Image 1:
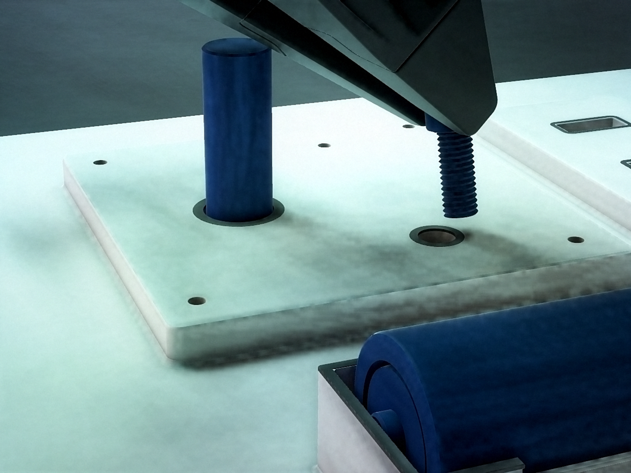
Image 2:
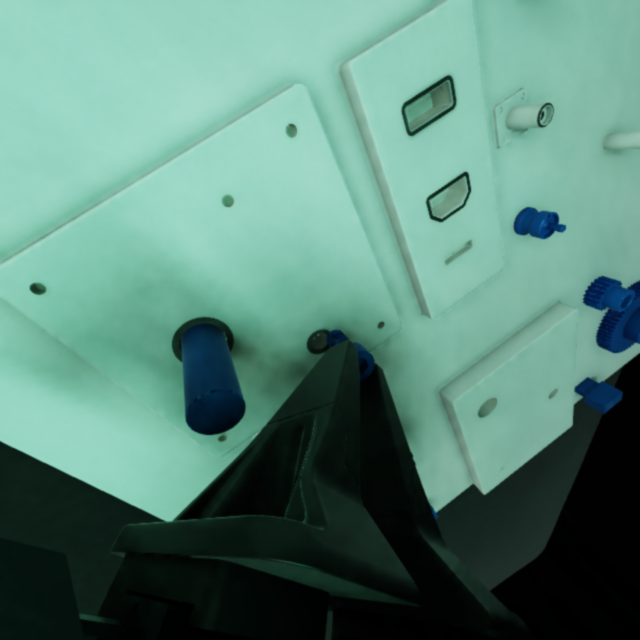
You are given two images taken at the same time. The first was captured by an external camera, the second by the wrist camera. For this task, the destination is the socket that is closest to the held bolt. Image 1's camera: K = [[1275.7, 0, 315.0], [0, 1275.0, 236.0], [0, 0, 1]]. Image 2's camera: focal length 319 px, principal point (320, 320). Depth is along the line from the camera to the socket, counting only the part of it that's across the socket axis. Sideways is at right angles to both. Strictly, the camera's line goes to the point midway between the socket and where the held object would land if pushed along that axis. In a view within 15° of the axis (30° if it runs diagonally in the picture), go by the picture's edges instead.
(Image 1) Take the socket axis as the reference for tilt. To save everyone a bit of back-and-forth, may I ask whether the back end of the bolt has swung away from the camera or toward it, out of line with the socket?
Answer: Away

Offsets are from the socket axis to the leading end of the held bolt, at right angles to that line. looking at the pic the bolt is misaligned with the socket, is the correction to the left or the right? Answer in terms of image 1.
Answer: to the left

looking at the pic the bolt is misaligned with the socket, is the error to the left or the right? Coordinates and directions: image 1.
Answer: to the right

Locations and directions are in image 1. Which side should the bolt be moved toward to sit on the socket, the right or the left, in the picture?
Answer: left

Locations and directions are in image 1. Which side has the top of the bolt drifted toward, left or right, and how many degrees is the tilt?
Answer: Left, 7.2°

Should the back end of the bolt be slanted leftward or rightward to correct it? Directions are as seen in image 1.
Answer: It should be slanted rightward.

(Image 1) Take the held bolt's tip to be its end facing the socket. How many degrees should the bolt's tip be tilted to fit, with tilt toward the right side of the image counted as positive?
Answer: -7.2°

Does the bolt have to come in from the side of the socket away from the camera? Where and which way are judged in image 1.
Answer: Yes

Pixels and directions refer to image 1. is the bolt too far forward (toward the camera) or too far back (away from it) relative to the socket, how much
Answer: too far back, 4 mm
